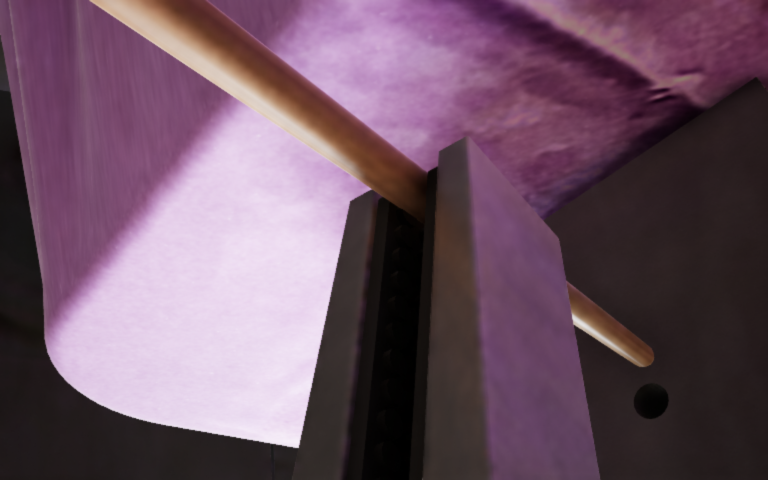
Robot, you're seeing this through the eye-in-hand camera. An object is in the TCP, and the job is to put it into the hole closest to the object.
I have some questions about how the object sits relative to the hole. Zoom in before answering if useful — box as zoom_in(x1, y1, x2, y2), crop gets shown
zoom_in(498, 210, 768, 480)
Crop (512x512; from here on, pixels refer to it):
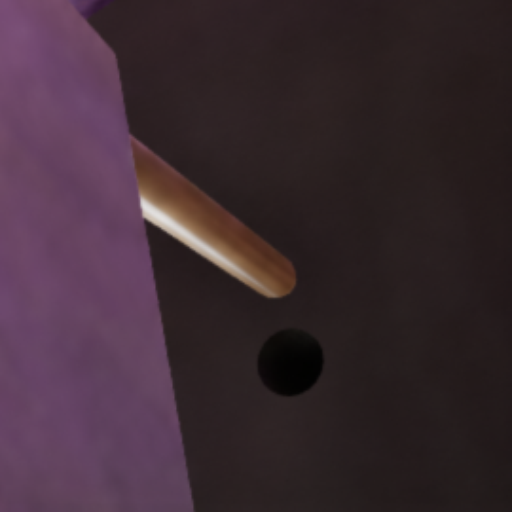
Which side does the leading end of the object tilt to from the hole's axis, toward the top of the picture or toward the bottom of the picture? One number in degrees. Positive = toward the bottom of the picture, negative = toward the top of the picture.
0
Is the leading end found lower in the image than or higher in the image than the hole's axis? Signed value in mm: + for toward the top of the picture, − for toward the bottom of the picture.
+0.1
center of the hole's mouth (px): (290, 362)
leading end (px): (281, 282)
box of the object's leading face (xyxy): [262, 262, 301, 302]
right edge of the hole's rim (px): (323, 354)
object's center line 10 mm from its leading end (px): (235, 248)
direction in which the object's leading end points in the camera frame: [0.61, 0.39, 0.69]
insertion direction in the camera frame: [0.61, 0.39, 0.69]
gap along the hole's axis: 21.2 mm
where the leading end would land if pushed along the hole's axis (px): (368, 344)
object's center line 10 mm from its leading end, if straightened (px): (235, 248)
